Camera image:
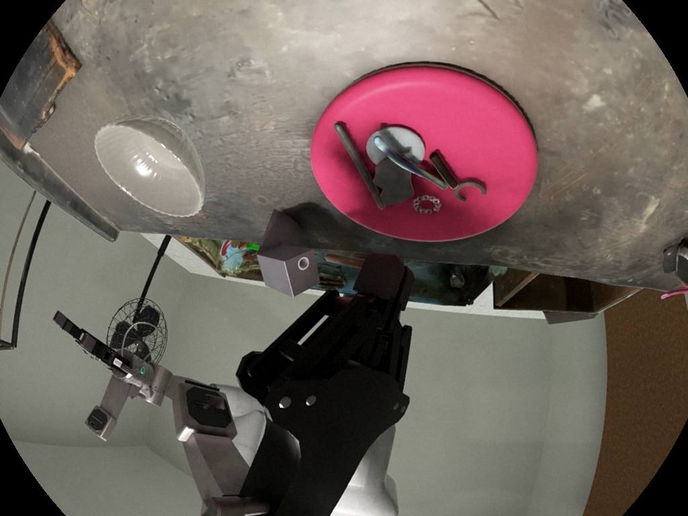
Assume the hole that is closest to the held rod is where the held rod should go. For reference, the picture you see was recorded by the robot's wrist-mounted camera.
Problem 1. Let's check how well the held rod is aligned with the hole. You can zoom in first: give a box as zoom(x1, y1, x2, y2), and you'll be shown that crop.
zoom(280, 220, 380, 320)
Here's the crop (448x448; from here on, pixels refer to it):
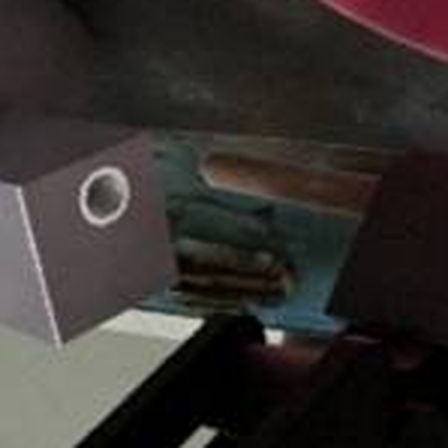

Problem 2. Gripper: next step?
Shift the held rod 6.7 mm down in the image and 2.8 mm closer to the camera. Then guide it straight in.
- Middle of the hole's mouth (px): [104, 196]
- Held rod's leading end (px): [206, 166]
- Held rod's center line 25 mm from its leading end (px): [346, 190]
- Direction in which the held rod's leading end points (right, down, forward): [-0.70, -0.12, 0.70]
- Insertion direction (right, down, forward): [-0.70, -0.12, 0.70]
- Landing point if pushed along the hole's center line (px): [129, 152]
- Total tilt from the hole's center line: 0°
